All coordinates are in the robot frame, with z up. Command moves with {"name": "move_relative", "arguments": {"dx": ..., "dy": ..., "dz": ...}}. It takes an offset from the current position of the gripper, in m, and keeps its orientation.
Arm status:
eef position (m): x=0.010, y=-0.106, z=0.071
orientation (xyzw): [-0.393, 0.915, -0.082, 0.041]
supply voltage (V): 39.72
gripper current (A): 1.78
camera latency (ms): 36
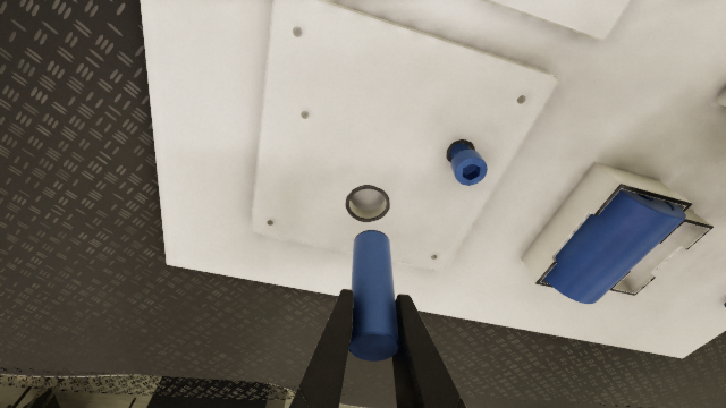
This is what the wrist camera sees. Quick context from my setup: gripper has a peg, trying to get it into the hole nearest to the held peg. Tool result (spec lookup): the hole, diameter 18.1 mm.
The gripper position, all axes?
x=0.010, y=-0.106, z=0.071
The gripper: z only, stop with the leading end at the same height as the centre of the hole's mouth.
{"name": "move_relative", "arguments": {"dx": 0.000, "dy": 0.000, "dz": -0.024}}
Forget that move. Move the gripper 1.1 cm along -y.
{"name": "move_relative", "arguments": {"dx": 0.000, "dy": -0.011, "dz": 0.000}}
